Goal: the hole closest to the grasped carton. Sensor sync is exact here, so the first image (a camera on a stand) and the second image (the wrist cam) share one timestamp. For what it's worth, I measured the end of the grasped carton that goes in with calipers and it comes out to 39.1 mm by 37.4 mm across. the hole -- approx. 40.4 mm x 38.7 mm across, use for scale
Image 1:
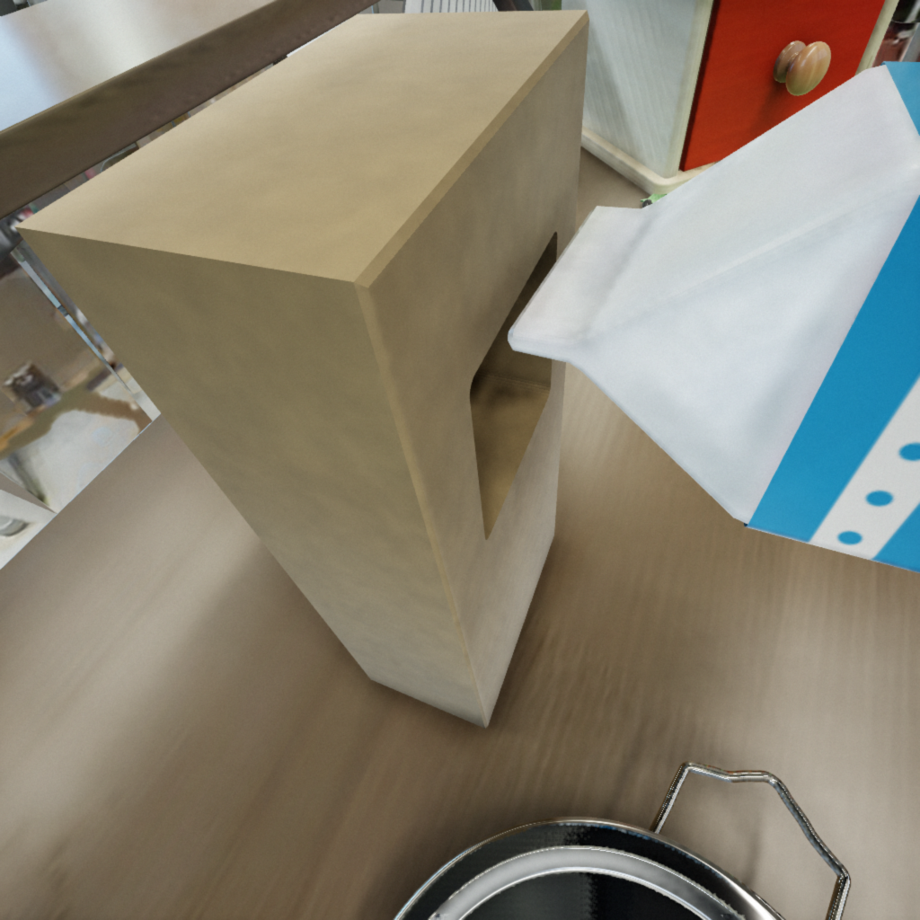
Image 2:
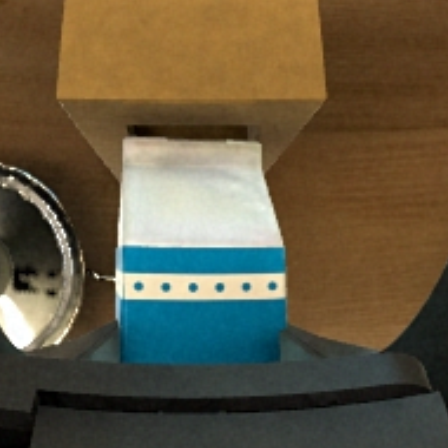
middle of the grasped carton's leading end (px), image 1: [554, 266]
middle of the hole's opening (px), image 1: [520, 392]
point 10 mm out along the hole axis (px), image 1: [577, 404]
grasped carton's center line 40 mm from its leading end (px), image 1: [908, 316]
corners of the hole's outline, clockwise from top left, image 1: [557, 224], [550, 392], [486, 543], [466, 390]
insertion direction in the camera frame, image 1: [-0.92, -0.24, 0.31]
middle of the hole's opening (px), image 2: [192, 139]
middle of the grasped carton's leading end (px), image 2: [192, 139]
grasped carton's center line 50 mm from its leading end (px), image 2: [193, 321]
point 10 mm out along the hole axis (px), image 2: [192, 170]
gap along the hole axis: 5.2 mm
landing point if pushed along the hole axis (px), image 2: [192, 120]
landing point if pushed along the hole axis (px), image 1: [517, 261]

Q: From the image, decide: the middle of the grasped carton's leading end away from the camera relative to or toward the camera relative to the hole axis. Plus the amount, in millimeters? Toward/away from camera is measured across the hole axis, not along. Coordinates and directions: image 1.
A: toward, 16.4 mm

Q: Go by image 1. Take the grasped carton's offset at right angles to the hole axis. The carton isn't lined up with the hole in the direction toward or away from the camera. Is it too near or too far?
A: Too near

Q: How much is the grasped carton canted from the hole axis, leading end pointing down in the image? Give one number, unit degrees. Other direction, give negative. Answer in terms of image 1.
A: 0

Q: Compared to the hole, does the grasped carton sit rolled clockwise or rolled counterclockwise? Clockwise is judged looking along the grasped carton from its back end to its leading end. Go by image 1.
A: clockwise

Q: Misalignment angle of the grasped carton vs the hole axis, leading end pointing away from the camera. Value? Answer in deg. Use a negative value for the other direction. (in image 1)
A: 0

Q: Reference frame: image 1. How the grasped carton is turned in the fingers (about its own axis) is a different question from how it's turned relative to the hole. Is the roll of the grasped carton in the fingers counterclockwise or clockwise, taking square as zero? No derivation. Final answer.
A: clockwise

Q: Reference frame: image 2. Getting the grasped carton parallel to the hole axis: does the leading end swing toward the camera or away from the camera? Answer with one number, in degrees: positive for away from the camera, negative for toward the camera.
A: 0
